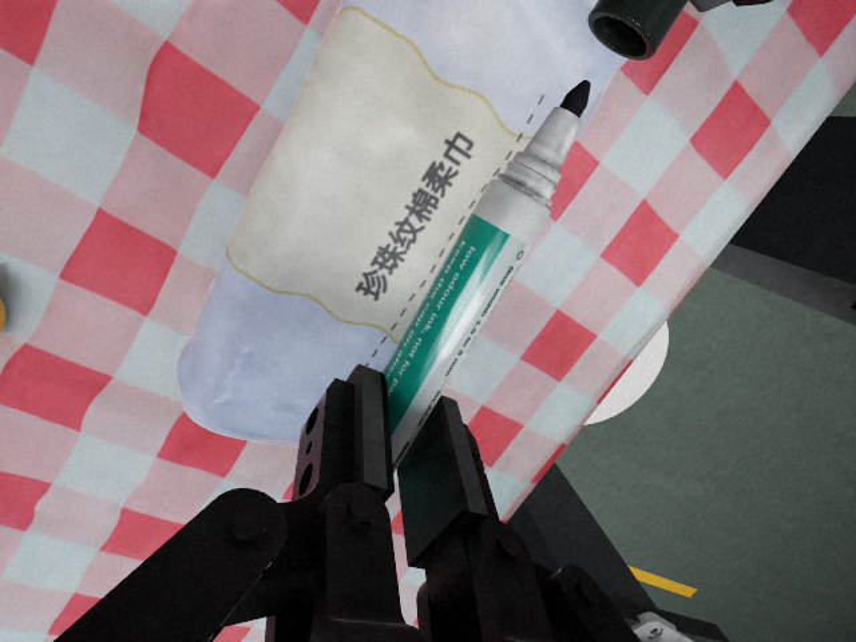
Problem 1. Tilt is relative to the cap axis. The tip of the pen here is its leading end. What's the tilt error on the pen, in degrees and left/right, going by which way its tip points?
3° left
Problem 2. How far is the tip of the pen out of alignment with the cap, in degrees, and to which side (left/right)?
3 degrees, left
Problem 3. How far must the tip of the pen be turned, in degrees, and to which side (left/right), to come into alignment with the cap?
3 degrees, right
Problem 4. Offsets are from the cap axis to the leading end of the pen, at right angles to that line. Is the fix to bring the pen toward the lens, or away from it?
Away from the lens, 3.2 mm.
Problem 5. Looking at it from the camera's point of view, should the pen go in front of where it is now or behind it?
behind
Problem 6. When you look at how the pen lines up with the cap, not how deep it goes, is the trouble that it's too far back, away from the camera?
No
